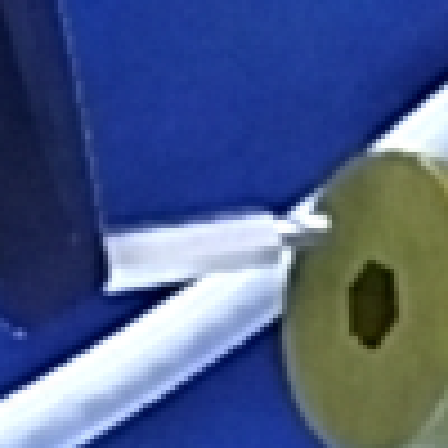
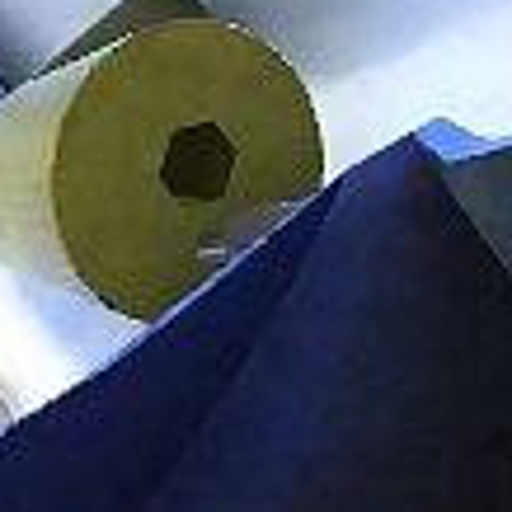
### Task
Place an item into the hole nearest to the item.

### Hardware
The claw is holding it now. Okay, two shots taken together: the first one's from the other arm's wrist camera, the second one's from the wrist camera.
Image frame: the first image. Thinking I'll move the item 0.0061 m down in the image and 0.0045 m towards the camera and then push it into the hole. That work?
Not yet. Swing the item's rear end 20° up in the image and 13° towards the camera, pivoting on its leading end. Then make that move, and slide it straight in.
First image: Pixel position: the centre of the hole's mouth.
[372, 304]
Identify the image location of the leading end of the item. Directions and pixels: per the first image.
[326, 227]
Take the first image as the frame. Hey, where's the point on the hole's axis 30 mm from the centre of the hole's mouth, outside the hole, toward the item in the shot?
[58, 245]
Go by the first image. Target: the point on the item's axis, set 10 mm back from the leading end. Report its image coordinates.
[216, 243]
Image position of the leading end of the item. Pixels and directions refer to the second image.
[205, 248]
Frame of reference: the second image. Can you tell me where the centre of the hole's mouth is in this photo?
[198, 163]
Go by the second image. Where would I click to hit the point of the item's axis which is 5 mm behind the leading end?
[242, 241]
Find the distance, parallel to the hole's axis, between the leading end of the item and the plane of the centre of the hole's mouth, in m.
0.0028 m
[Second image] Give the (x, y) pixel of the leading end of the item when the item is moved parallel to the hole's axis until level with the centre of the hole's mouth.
[195, 247]
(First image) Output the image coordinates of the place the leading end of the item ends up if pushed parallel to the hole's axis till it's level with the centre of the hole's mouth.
[353, 233]
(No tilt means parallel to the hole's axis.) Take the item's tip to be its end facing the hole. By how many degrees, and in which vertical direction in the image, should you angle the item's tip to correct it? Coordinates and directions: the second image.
10° up
